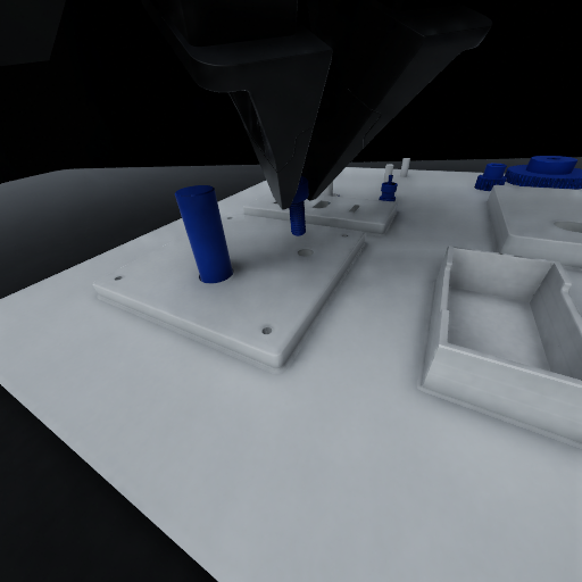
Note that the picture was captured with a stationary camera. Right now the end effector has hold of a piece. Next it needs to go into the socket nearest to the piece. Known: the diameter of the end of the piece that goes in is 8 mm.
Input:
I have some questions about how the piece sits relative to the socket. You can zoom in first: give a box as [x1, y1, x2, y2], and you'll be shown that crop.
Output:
[220, 170, 340, 290]
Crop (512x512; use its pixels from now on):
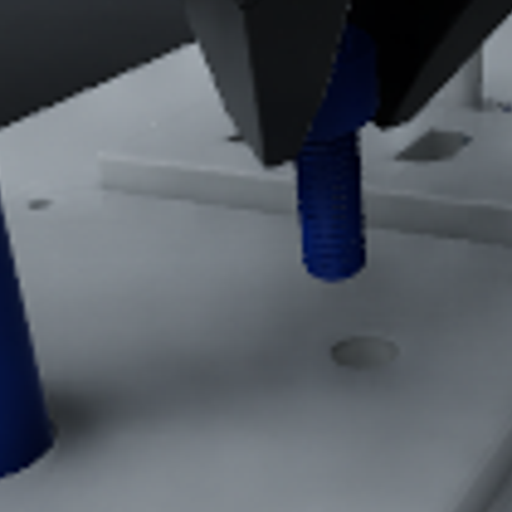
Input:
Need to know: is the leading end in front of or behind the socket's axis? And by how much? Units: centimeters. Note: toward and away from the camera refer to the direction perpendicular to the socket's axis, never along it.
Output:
0.52 cm behind
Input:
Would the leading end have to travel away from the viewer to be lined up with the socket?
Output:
no
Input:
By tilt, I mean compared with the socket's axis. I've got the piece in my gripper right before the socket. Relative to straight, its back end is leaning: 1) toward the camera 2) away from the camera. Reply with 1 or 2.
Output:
1
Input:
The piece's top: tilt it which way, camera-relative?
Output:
Away from the camera.
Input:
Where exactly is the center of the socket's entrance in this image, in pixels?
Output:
[364, 350]
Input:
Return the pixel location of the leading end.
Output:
[334, 263]
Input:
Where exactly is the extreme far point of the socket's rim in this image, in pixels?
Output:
[364, 335]
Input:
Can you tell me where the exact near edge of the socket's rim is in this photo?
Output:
[365, 367]
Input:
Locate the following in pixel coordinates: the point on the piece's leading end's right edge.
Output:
[366, 261]
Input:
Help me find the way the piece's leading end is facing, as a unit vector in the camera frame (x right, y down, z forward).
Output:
[0.08, 0.70, 0.71]
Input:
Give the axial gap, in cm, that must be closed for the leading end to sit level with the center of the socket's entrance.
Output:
1.00 cm
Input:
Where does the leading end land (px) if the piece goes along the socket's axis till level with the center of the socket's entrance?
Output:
[337, 333]
